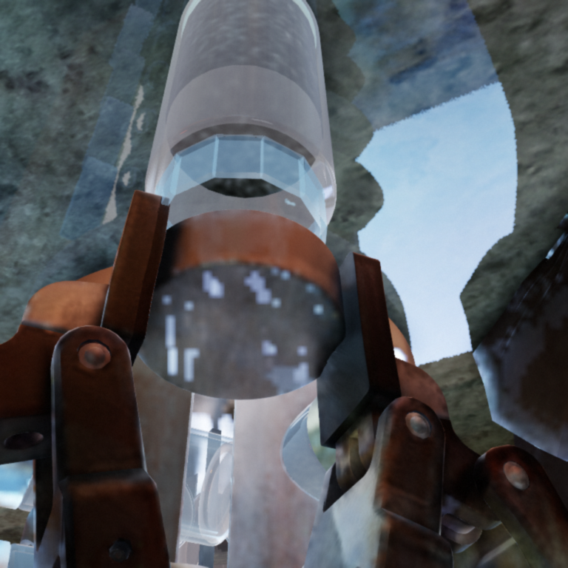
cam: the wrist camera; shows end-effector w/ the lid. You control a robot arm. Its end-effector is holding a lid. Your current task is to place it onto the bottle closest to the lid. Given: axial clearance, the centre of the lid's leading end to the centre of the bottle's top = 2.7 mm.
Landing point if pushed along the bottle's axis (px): (241, 275)
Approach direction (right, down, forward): [-0.01, -0.73, 0.69]

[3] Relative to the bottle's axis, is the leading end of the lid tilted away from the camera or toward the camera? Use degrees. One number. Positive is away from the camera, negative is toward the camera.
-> 0.9

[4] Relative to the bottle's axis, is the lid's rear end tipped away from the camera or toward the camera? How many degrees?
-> Toward, 0.9°
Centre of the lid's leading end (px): (240, 284)

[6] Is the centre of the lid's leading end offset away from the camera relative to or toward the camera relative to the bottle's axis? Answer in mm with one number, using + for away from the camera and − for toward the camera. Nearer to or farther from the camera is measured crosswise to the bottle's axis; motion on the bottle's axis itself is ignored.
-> 9.8

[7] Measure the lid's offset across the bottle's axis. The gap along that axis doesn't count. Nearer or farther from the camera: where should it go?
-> nearer
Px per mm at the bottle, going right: 4.8
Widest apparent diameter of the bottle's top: 177 px
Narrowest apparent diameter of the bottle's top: 130 px
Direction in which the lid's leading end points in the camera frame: [-0.02, -0.72, 0.70]
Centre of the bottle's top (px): (239, 242)
